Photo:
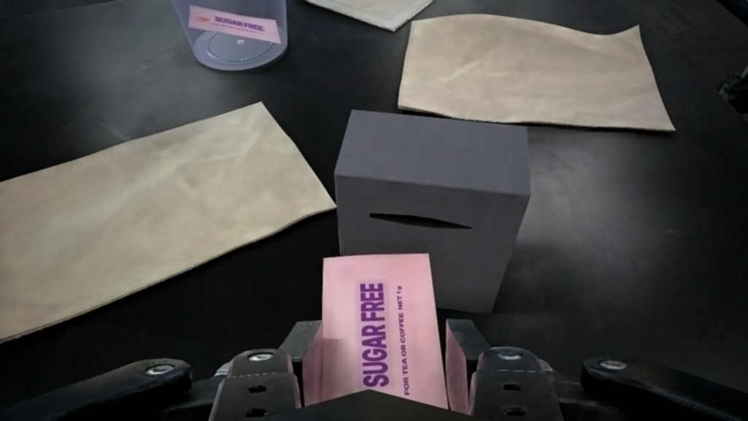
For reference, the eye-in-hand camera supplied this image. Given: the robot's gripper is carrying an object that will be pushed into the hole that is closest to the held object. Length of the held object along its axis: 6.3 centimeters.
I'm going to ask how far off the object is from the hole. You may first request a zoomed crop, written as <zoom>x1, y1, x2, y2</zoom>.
<zoom>240, 141, 520, 421</zoom>
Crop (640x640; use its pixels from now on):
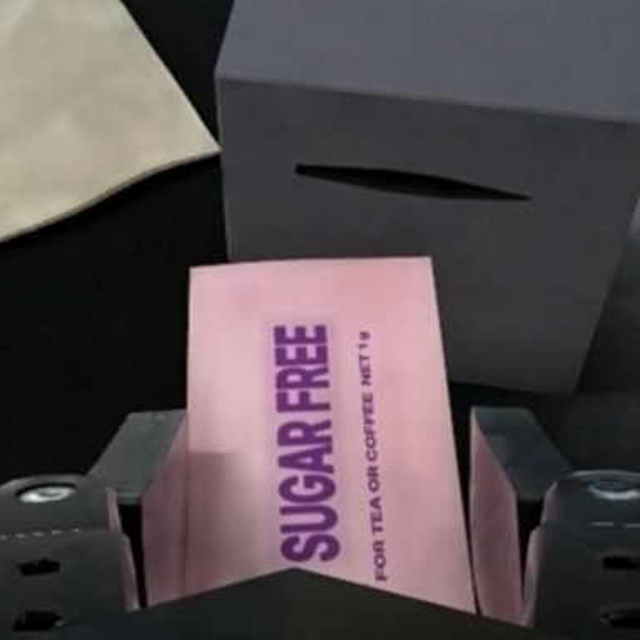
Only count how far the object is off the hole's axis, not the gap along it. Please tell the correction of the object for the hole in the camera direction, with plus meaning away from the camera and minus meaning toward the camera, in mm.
+7 mm
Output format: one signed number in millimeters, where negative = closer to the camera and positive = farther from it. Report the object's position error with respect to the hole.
-7
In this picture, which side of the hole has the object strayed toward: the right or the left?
It has strayed toward the left.
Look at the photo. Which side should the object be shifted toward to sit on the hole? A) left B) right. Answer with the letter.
B
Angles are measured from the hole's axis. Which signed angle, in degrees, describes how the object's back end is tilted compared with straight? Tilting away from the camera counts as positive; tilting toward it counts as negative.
+2°
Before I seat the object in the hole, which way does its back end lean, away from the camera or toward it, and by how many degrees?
Away from the camera, by 2 degrees.
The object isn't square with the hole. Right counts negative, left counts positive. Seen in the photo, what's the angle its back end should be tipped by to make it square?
11°
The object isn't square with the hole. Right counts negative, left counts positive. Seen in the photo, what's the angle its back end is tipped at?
-11°
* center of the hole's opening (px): [411, 184]
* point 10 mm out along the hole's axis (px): [406, 232]
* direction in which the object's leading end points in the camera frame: [-0.04, -0.78, 0.63]
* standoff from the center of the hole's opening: 23 mm
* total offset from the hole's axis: 15 mm
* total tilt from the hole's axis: 11°
